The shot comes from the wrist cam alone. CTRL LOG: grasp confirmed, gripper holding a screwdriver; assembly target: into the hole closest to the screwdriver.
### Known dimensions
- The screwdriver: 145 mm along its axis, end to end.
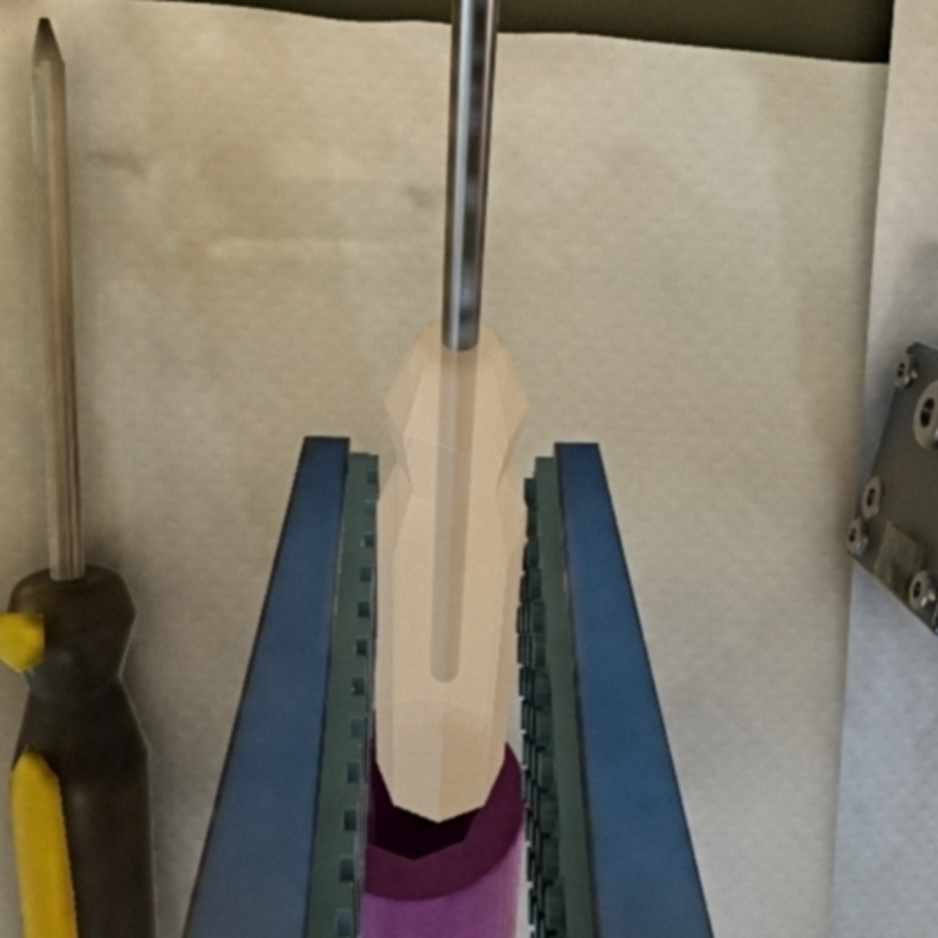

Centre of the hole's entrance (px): [415, 794]
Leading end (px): [439, 769]
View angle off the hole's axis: 29°
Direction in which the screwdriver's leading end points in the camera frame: [-0.08, 0.72, 0.69]
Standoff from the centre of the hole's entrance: 7.4 mm
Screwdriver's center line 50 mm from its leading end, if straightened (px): [437, 514]
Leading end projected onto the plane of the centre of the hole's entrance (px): [440, 798]
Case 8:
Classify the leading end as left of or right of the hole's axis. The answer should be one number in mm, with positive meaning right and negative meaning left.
3.2
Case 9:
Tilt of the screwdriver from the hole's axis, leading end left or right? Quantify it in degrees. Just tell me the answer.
Left, 2°
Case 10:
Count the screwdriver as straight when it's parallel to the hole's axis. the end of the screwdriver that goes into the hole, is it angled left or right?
left
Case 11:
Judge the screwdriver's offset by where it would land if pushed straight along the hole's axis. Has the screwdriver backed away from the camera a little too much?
No
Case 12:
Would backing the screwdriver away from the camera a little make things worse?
No
